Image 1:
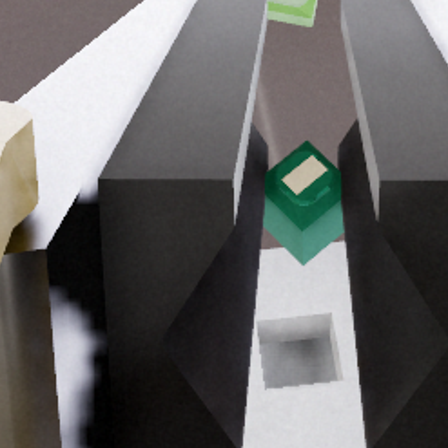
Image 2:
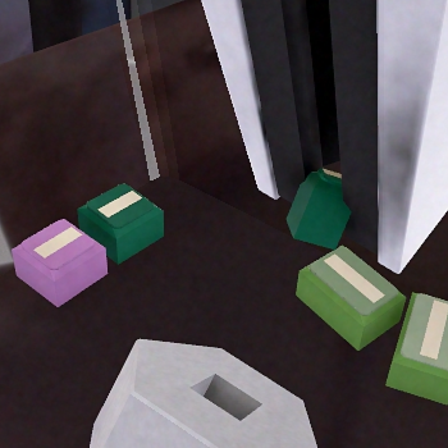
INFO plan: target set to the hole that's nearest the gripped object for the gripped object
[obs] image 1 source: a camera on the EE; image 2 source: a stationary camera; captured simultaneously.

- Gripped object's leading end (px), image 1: [305, 222]
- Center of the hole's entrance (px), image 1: [299, 350]
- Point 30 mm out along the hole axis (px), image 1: [302, 230]
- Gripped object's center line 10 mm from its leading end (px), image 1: [304, 182]
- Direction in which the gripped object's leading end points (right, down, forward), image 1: [0.01, 0.40, 0.92]
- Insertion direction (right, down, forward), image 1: [-0.01, 0.55, 0.83]
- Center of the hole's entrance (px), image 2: [227, 396]
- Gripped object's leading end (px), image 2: [310, 234]
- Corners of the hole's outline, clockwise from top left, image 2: [189, 387], [215, 373], [262, 404], [240, 421]
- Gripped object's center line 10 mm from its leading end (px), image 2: [331, 183]
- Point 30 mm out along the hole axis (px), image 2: [302, 253]
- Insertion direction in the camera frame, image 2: [-0.47, 0.88, 0.12]
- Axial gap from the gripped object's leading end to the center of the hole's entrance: 34.1 mm
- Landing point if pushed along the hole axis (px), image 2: [223, 398]
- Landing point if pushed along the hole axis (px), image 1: [301, 360]
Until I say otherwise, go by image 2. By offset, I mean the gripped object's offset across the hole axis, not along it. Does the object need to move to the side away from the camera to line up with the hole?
Yes
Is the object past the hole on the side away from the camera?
No
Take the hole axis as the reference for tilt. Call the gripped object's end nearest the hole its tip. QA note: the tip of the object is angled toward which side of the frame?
Right
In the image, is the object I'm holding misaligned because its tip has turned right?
Yes
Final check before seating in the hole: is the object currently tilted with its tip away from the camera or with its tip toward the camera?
It is tilted with its tip 9° away from the camera.
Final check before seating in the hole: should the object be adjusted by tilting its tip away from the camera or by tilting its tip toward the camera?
It should be adjusted by tilting its tip 9° toward the camera.
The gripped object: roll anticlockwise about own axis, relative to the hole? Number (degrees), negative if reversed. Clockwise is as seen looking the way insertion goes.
35
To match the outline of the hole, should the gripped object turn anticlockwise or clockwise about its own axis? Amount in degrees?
35 degrees clockwise
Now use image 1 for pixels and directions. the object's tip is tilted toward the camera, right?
no
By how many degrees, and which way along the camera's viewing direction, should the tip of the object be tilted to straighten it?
10° toward the camera
